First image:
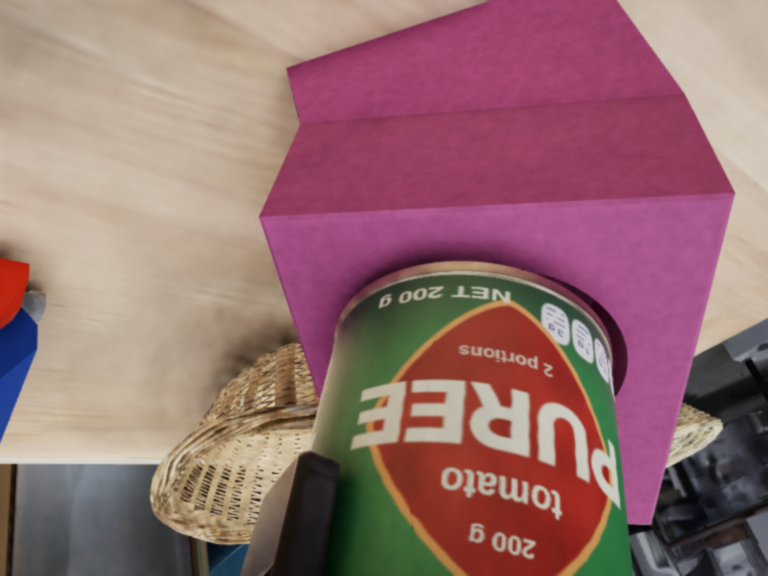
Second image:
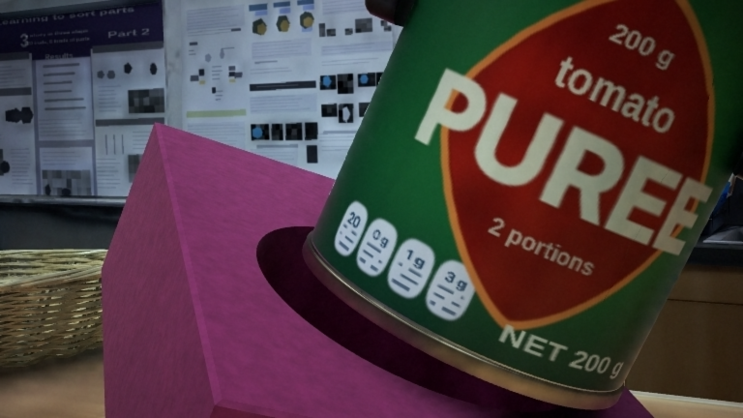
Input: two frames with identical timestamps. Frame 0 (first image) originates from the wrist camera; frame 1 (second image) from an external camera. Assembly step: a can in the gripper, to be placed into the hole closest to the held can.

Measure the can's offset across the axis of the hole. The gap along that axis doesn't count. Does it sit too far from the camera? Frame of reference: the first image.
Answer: No.
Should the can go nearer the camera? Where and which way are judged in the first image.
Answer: No
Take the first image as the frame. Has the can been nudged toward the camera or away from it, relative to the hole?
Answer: Toward it
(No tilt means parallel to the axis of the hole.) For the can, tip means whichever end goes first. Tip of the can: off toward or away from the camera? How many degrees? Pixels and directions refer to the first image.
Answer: Toward, 5°
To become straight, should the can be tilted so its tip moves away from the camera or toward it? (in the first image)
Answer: It should be tilted so its tip moves away from the camera.
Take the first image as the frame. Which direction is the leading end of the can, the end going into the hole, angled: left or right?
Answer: right
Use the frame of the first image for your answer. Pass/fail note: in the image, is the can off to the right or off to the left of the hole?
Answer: Off to the left
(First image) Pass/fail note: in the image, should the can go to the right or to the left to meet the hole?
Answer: To the right
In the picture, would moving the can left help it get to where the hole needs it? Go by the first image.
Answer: No
